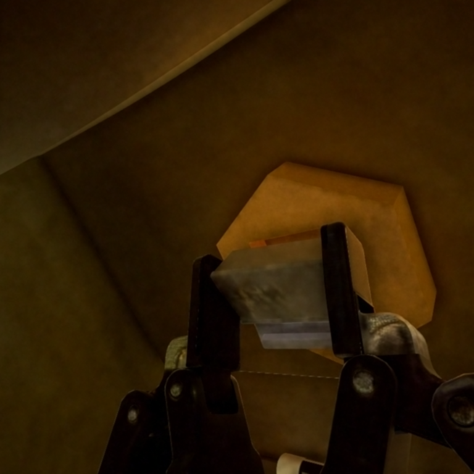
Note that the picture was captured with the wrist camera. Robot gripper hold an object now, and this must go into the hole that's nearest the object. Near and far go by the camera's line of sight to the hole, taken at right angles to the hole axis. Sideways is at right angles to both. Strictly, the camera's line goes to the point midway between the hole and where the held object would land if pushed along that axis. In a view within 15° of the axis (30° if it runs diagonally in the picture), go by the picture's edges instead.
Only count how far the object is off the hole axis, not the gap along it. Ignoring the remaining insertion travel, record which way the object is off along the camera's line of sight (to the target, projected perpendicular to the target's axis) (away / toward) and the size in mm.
Toward, 5.4 mm
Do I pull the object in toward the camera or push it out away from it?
Push it out away from the camera, 5.4 mm.
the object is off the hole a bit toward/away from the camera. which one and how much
toward, 5.4 mm
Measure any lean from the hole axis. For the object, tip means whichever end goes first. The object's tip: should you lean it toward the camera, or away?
toward
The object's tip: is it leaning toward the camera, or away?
away
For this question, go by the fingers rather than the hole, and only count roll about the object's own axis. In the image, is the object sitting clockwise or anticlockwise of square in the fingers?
clockwise
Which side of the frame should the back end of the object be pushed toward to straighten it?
Left
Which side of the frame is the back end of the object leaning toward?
Right
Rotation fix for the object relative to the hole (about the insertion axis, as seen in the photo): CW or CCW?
CCW
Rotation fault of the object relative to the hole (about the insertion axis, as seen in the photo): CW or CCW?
CW
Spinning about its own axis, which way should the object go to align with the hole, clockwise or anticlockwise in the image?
It should go anticlockwise.
